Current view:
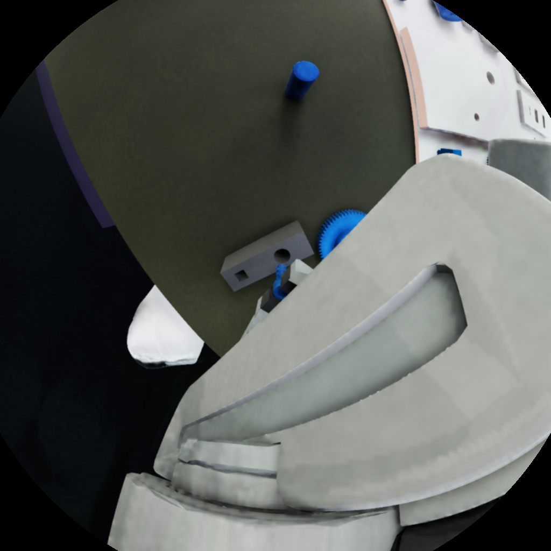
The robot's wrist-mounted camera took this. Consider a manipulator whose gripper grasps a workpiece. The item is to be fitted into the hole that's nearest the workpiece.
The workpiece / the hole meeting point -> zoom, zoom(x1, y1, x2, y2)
zoom(220, 200, 320, 300)
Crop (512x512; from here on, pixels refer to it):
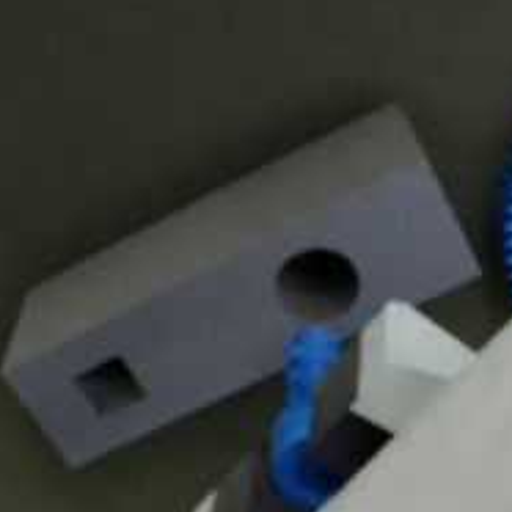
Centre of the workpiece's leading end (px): (315, 351)
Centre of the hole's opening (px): (317, 285)
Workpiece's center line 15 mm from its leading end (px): (320, 413)
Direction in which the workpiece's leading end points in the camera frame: [-0.02, -0.55, 0.83]
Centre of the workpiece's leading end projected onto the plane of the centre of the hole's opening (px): (307, 296)
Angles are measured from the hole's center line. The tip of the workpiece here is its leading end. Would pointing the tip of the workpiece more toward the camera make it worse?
Yes
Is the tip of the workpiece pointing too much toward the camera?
Yes
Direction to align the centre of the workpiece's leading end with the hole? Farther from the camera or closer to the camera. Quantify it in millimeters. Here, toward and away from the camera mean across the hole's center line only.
1.6 mm closer
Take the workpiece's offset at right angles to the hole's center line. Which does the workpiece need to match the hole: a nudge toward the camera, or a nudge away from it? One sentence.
It needs a nudge toward the camera.
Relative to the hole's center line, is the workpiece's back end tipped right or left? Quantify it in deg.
2.0 deg left
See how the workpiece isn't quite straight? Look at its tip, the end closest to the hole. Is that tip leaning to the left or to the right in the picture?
Right
